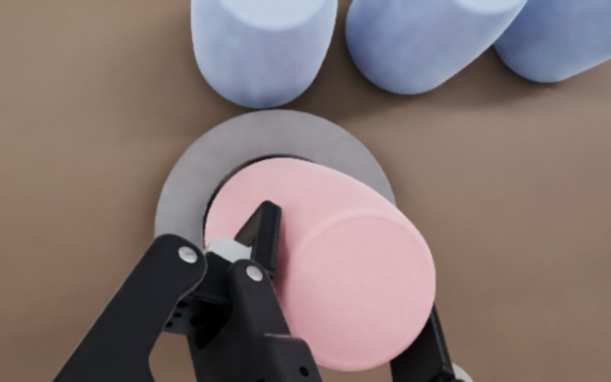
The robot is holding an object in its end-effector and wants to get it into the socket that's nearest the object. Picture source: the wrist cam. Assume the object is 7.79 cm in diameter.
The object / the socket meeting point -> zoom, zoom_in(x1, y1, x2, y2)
zoom_in(140, 72, 450, 382)
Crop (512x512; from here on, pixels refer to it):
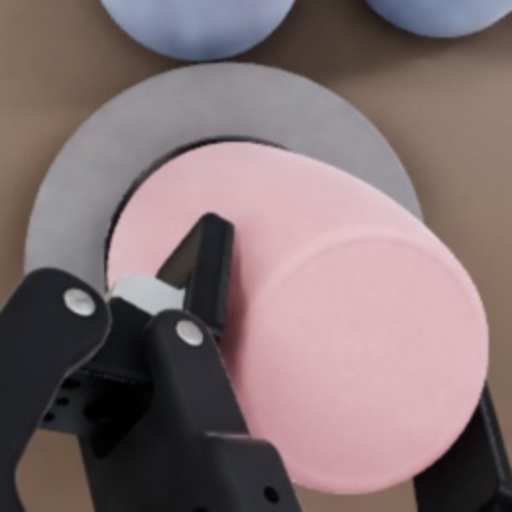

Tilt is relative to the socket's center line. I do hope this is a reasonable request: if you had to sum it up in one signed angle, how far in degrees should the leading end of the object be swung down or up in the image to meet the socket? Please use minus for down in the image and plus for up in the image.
-7°

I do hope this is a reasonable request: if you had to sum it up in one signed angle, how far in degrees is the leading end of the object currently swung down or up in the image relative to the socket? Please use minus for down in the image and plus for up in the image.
+7°

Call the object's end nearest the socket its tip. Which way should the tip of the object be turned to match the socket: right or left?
Right

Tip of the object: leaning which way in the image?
Left
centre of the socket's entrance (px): (233, 263)
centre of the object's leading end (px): (235, 268)
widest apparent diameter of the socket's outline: 259 px
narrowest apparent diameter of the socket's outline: 255 px
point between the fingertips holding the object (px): (323, 308)
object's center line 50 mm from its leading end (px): (283, 302)
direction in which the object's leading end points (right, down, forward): [-0.29, -0.09, 0.95]
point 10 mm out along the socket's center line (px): (236, 265)

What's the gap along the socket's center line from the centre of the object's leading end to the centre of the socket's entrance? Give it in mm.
Unclear from nearly end-on: probably 0 to 23 mm. A look from the side would settle it.
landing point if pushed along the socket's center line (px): (231, 265)
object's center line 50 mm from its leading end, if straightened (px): (254, 280)
